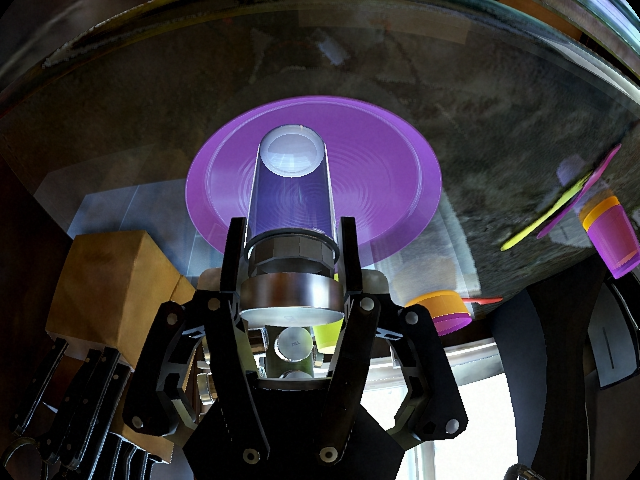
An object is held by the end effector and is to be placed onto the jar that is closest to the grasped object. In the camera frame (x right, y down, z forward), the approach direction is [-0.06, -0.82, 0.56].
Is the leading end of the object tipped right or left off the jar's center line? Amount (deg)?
1° right
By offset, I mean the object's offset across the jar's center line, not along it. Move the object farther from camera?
No
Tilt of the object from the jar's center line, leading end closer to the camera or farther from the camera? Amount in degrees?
7° closer
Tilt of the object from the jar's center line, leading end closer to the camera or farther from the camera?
Closer
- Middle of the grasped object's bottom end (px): [292, 290]
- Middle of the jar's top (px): [291, 278]
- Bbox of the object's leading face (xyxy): [241, 272, 343, 302]
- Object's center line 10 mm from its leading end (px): [291, 313]
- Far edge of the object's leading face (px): [292, 302]
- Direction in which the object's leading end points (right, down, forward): [-0.03, -0.89, 0.46]
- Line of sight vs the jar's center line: 64°
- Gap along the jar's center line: 4.9 mm
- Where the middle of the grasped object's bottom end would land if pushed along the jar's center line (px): [291, 279]
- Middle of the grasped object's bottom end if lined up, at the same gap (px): [292, 288]
